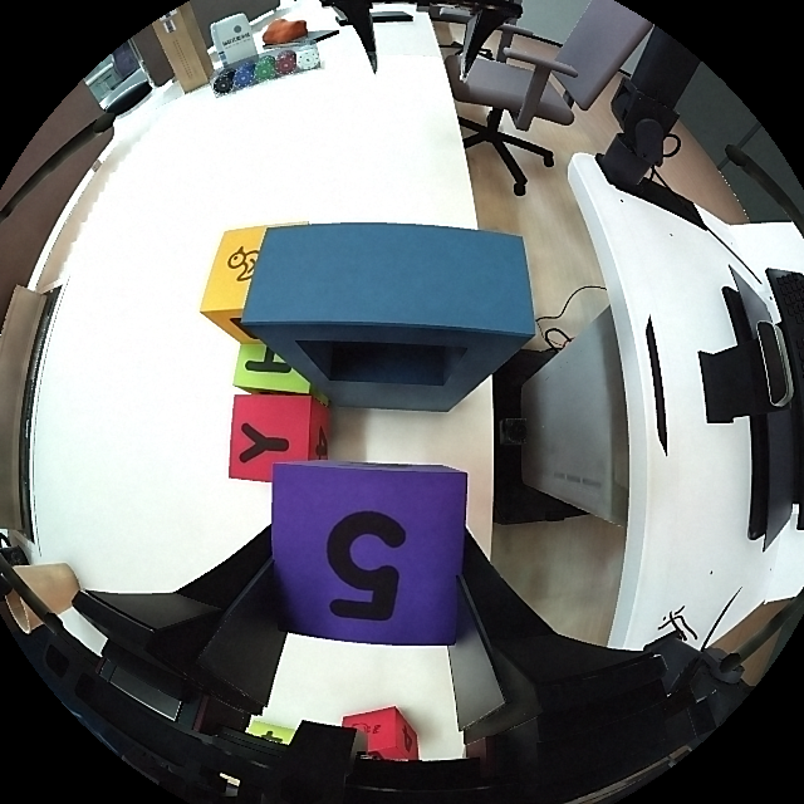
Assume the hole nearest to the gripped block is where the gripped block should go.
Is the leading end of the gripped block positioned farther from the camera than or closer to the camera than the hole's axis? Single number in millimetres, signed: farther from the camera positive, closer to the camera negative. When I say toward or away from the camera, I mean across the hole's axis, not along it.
-7

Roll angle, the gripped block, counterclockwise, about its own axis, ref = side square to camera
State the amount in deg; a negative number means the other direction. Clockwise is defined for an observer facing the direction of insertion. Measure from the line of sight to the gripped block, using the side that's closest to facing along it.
+5

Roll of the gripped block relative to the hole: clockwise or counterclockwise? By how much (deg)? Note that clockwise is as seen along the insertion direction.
1° counterclockwise

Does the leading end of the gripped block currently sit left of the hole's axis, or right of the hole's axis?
left

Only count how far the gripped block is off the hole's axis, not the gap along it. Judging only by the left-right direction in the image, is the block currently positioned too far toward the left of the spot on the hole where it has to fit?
Yes
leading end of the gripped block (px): [375, 465]
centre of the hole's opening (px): [383, 367]
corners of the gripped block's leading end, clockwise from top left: [271, 462], [321, 459], [443, 464], [468, 472]
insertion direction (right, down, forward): [0.05, -0.98, 0.17]
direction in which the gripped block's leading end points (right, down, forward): [0.03, -0.99, 0.16]
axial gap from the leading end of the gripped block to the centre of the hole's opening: 35 mm
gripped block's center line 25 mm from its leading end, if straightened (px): [372, 540]
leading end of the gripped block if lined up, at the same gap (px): [377, 464]
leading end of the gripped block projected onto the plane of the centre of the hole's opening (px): [381, 361]
